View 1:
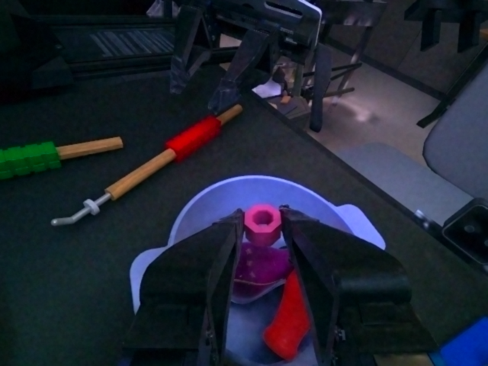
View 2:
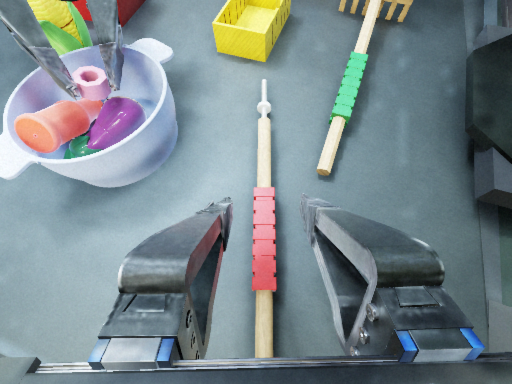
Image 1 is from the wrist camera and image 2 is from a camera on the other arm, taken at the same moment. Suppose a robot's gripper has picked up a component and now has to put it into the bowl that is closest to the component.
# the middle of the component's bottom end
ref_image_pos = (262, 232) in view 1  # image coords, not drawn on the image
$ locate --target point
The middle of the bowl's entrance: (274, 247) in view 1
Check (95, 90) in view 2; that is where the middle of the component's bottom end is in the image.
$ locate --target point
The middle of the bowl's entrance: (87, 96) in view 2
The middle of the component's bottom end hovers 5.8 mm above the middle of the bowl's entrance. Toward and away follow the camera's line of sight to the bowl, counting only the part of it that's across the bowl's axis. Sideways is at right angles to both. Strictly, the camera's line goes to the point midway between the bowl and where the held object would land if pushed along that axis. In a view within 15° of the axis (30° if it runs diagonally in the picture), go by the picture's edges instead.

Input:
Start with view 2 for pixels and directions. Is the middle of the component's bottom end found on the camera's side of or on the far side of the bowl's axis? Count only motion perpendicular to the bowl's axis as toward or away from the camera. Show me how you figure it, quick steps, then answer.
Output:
View 2: leading end at (95, 90), bowl at (87, 96)
View 1: leading end at (262, 232), bowl at (274, 247)
Let g be the gap along the axis, d the offset away from view 2's camera, and s the offset to the right in view 2
s ≈ 6.8 mm
In view 2 it looks 0.4 mm out along the axis: 0.82 g + 0.57 d - 0.01 s = 0.4
In view 1 it looks 4.4 mm out along the axis: 0.56 g - 0.64 d - 0.53 s = 4.4
Solving: g = 5.8 mm, d = -7.5 mm
=> camera's side

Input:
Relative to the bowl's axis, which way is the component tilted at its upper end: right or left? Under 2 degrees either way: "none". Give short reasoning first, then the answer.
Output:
Leading end at (95, 90)
10 mm back along its center line: (90, 79)
If it were straight, that would be at (86, 79)
The difference has a component of 3.4 px right
At about 1.49 px/mm, that's 3.4 / 1.49 = 2.3 mm
Its upper end leans asin(2.3 / 10) = 13° that way, so its leading end points left
=> right

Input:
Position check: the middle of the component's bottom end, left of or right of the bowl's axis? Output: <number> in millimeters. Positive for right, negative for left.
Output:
6.8
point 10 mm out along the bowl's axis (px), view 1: (279, 238)
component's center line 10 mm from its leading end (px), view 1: (262, 221)
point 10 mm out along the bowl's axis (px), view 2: (79, 85)
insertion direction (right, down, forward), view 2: [0.04, 0.42, 0.91]
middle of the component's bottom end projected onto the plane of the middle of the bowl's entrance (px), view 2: (100, 96)
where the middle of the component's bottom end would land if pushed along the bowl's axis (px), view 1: (260, 237)
